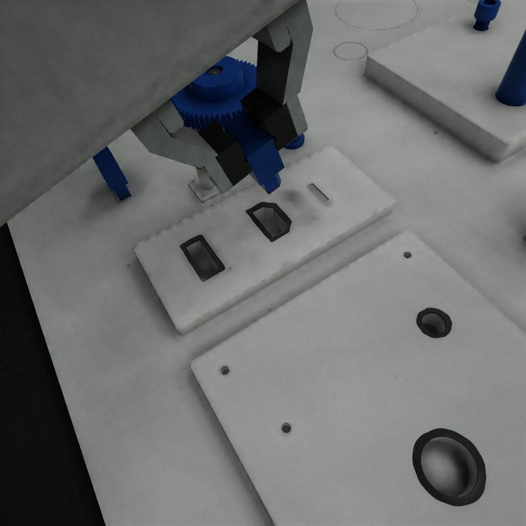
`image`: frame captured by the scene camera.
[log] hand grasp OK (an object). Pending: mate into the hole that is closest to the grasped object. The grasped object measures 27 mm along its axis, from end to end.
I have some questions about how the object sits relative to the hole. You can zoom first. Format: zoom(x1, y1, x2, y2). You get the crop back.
zoom(180, 100, 340, 260)
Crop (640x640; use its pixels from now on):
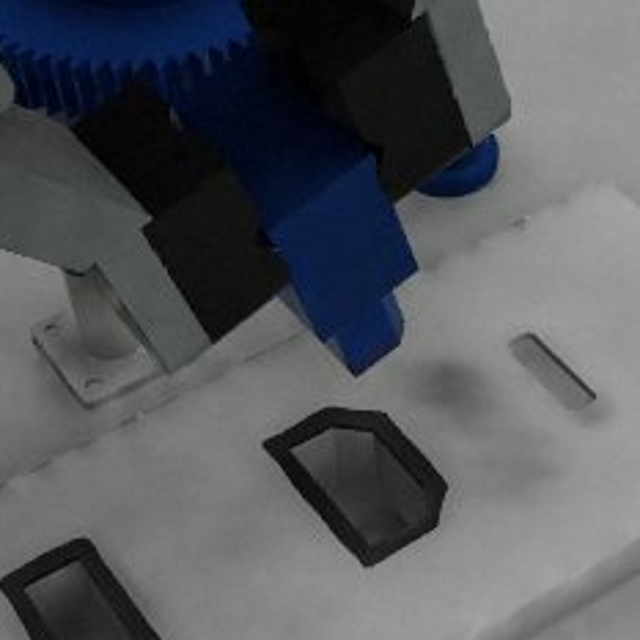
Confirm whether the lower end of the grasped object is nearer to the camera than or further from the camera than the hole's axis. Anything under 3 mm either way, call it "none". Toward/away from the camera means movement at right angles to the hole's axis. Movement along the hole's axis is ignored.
Further
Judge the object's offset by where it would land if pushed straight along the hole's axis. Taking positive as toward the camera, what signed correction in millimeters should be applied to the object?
+3.9 mm
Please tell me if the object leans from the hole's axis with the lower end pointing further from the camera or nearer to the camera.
Further
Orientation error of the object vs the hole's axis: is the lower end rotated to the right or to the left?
Right
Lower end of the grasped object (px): (342, 310)
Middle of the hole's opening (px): (363, 476)
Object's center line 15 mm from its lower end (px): (298, 219)
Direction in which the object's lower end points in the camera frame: [0.29, 0.42, 0.86]
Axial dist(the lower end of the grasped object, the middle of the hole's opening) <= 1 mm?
No
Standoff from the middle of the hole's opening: 23.1 mm
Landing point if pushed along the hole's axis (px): (356, 451)
